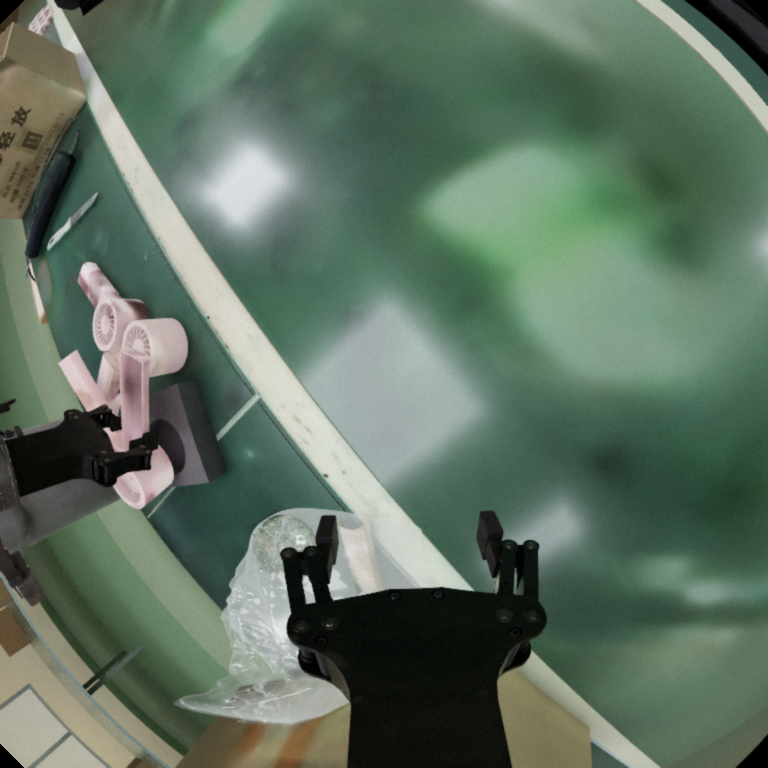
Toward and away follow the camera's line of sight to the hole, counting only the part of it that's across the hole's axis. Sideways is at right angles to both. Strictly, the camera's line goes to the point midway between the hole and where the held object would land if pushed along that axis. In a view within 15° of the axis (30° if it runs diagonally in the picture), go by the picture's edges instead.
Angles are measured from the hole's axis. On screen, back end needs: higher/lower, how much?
Higher, 9°

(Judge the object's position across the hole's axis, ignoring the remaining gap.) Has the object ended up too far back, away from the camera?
Yes

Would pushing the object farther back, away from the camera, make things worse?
Yes

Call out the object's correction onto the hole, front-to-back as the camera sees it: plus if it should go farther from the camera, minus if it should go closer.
-19.9 mm

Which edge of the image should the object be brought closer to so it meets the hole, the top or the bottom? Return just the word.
top

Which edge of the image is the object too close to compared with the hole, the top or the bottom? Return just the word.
bottom
